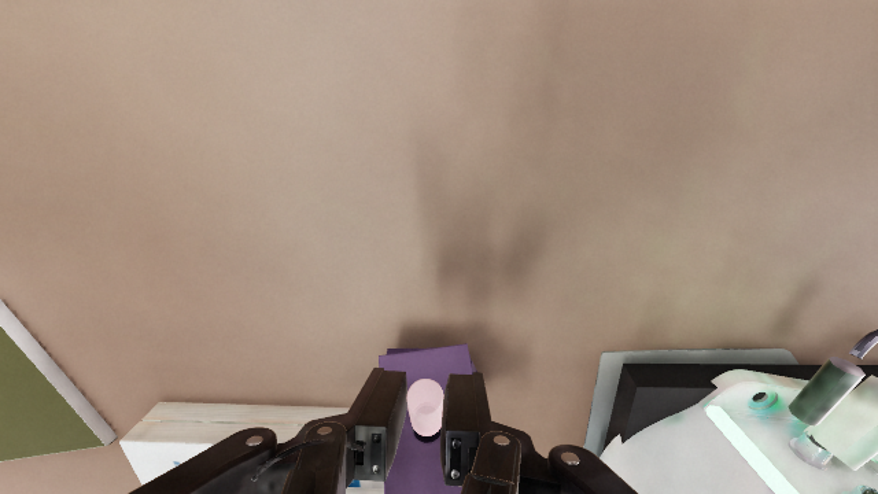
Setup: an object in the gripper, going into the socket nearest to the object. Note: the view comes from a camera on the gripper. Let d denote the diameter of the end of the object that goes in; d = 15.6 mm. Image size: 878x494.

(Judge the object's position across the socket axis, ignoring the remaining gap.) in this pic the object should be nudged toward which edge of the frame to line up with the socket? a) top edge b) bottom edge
a
